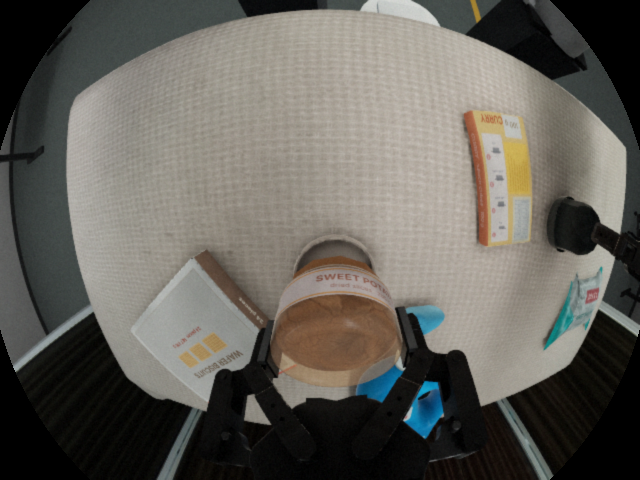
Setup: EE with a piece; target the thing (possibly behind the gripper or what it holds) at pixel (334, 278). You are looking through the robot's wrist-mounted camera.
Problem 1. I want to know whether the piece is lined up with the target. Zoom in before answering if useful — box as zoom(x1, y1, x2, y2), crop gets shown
zoom(210, 180, 450, 420)
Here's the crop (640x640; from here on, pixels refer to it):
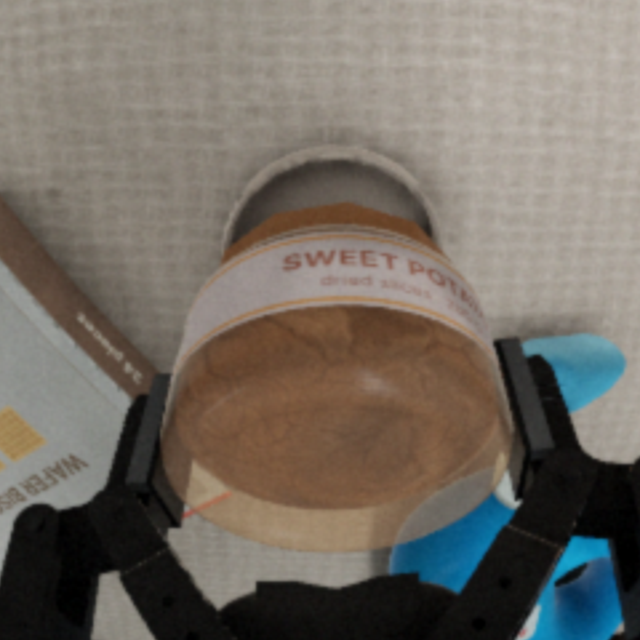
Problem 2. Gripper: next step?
Tilt the piece's back end 13° closer to the camera, pivoting on its leading end. Shift the piece 0.33 cm farther from the camera. Then slide it straight in.
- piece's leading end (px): (334, 308)
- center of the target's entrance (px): (333, 261)
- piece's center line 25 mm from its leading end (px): (335, 369)
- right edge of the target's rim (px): (437, 255)
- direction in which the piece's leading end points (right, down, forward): [0.04, -0.47, 0.88]
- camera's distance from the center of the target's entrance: 22.5 cm
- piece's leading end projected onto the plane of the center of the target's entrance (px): (331, 253)
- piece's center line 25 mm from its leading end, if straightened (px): (336, 353)
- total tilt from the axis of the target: 13°
